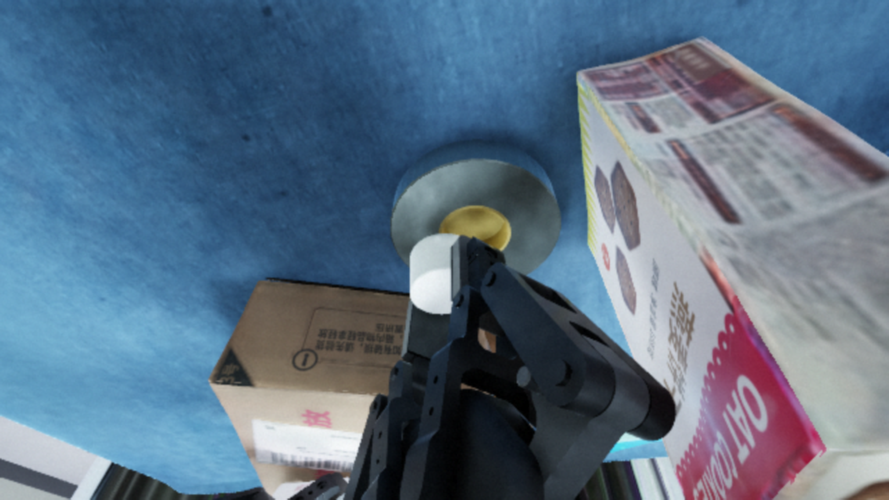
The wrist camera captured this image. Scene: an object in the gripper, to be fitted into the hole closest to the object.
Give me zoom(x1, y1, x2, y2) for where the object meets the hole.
zoom(370, 170, 590, 390)
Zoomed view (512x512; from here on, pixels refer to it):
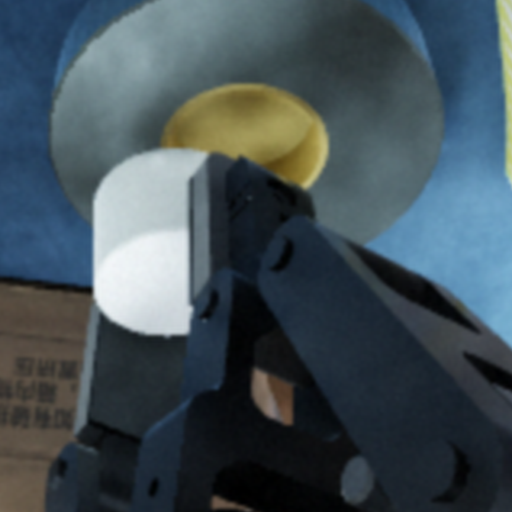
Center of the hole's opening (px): (243, 151)
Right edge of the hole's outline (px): (320, 150)
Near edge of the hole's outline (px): (245, 89)
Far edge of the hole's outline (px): (242, 206)
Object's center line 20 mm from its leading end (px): (178, 273)
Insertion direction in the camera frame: [0.02, -0.68, 0.73]
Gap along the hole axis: 15 mm
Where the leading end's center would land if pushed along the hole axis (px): (169, 153)
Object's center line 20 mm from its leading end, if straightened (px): (165, 270)
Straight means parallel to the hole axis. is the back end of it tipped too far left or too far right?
right
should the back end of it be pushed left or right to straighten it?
left
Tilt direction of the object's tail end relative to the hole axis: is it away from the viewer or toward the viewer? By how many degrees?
Away, 3 degrees
